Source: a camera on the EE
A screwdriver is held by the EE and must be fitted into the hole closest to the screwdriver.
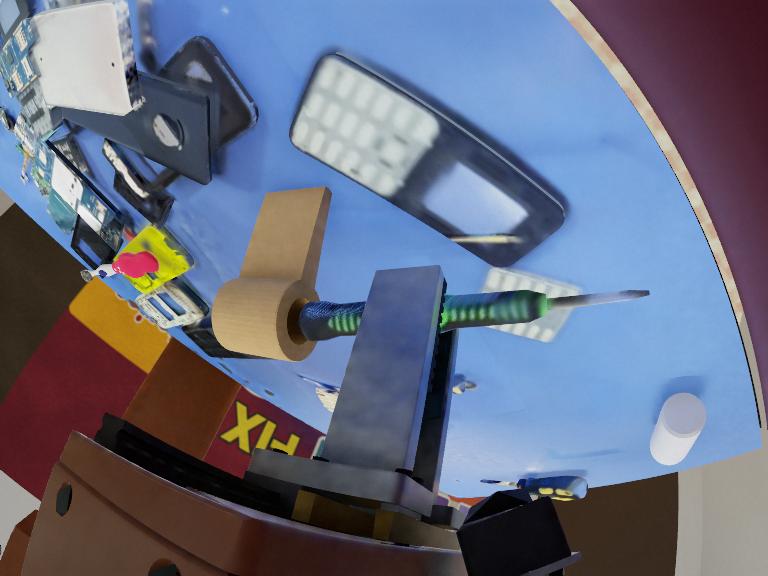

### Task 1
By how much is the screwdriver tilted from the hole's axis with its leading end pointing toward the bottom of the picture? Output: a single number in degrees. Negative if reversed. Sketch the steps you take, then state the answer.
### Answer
Leading end at (306, 322)
50 mm back along its center line: (425, 313)
If it were straight, that would be at (425, 332)
The difference has a component of 18.5 px toward the top of the picture
At about 2.82 px/mm, that's 18.5 / 2.82 = 6.6 mm
Its tail end leans asin(6.6 / 50) = 8° that way, so its leading end points toward the bottom of the picture
So: 8

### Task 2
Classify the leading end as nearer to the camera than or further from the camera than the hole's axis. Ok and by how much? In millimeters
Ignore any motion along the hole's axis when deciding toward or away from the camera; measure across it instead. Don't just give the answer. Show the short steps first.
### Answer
Leading end at (306, 322), hole at (300, 321)
Gap along the axis ≈ 2.2 mm
Pushed straight in, it lands at (301, 321)
Its miss has a component of 0.7 px further from the camera
Scale that way ≈ 1.36 px/mm
Offset = 0.7 / 1.36 = 0.5 mm
So: further, 0.5 mm
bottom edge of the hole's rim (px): (298, 345)
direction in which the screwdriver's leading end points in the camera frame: [-0.93, 0.09, 0.36]
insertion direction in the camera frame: [-0.93, -0.04, 0.38]
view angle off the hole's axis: 56 deg
